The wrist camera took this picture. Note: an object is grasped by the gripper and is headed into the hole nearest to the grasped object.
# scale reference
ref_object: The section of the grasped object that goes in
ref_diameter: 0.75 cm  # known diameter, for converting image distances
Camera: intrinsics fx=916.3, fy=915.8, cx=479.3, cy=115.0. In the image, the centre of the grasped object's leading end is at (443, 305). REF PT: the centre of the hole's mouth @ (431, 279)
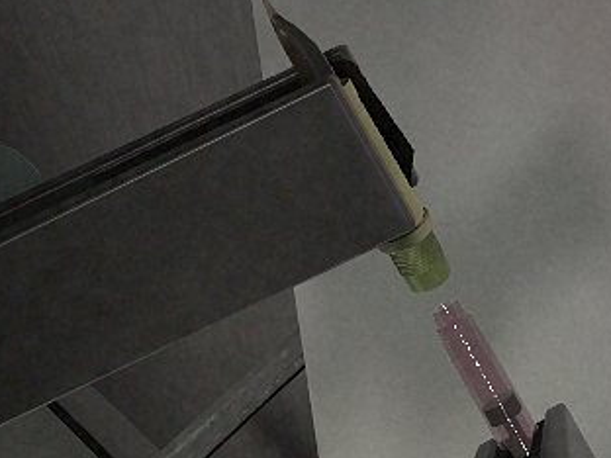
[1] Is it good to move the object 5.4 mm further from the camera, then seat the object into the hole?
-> Not yet. Swing the object's back end 20 deg further from the camera, pivoting on its leading end. Then make that move, and push it straight in.
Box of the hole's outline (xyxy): [414, 267, 448, 292]
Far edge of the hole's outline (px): (427, 271)
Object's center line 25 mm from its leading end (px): (512, 425)
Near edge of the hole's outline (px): (435, 287)
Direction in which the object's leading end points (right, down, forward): [-0.50, -0.87, 0.01]
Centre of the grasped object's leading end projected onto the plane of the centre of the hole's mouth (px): (436, 292)
